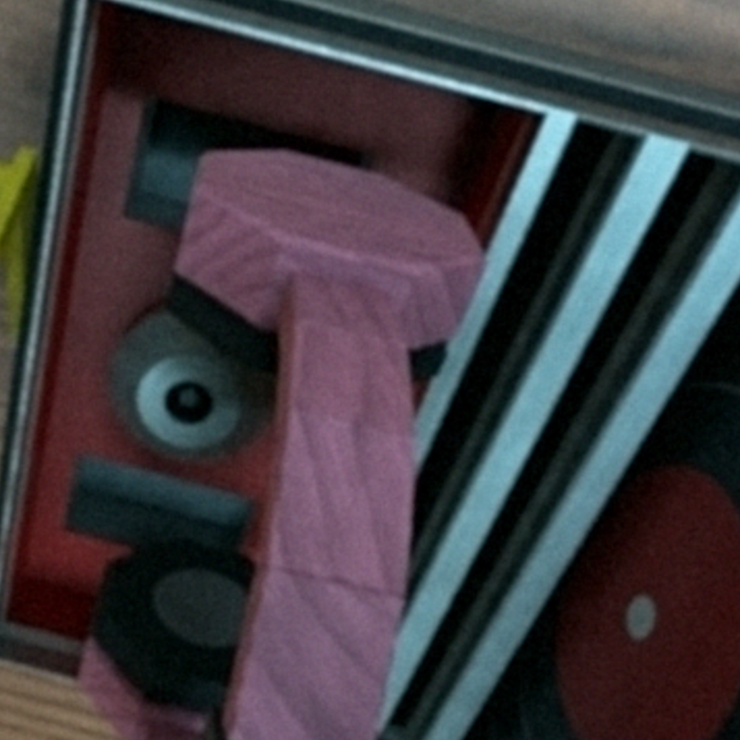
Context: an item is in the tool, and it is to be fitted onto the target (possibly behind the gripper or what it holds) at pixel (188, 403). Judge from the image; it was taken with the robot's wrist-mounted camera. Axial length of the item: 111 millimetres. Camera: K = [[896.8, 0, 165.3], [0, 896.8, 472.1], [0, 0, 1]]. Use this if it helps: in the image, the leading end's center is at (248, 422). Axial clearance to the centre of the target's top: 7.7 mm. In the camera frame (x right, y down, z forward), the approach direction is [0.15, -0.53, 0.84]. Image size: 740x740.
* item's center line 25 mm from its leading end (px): (246, 492)
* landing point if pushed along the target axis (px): (251, 404)
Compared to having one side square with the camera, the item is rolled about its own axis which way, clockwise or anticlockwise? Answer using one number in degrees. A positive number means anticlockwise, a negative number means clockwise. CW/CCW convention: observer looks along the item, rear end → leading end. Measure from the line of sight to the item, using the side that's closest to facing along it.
-14
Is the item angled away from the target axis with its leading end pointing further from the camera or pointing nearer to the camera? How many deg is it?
1 deg nearer
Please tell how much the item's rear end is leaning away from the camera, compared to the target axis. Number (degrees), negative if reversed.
1
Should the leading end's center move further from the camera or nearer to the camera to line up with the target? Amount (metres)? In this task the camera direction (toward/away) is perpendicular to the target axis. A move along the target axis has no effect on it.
0.0026 m further
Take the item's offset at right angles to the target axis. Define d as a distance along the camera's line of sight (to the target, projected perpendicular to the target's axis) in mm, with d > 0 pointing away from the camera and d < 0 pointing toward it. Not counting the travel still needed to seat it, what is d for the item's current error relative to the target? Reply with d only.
-2.6
